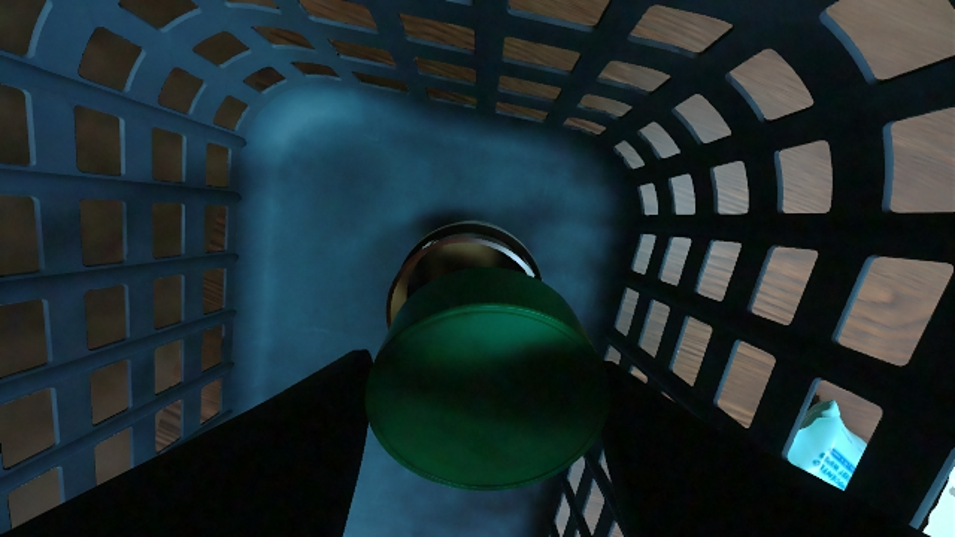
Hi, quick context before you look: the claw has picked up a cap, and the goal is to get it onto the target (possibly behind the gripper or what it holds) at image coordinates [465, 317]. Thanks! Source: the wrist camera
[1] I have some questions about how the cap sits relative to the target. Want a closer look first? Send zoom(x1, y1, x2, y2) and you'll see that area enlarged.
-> zoom(250, 120, 660, 530)
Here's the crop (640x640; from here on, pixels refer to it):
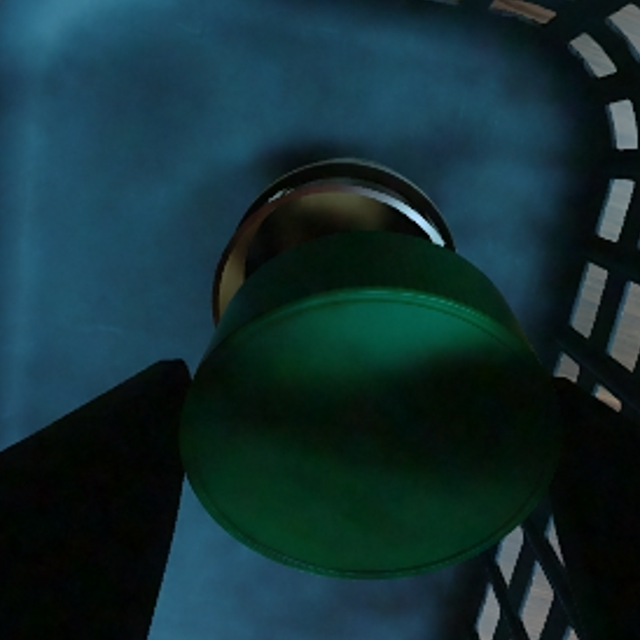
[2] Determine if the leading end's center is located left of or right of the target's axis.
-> right
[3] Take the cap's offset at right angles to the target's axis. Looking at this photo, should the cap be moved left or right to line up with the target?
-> It should be moved left.
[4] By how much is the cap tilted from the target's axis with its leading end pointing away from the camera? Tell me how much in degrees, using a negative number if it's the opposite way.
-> -10.0
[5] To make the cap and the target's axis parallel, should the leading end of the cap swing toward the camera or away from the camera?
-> away
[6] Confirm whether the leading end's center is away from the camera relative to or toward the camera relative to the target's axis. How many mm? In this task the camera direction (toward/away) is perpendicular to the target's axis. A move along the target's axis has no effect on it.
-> away, 10.9 mm
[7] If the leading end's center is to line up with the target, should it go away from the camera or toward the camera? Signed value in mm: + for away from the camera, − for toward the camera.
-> -10.9
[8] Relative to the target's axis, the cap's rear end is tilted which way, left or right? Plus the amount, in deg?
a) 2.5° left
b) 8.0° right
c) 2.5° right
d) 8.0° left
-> c
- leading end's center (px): (367, 372)
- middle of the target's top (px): (336, 309)
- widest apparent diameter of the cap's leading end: 307 px
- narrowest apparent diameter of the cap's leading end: 252 px
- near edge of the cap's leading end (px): (383, 230)
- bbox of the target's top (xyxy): [211, 184, 463, 422]
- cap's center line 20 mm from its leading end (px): (369, 443)
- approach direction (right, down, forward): [0.03, -0.19, 0.98]
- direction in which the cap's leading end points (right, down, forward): [0.00, -0.36, 0.93]
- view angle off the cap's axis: 38.4°
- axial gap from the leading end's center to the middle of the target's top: 8.0 mm
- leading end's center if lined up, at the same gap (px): (333, 322)
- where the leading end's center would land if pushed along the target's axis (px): (367, 355)
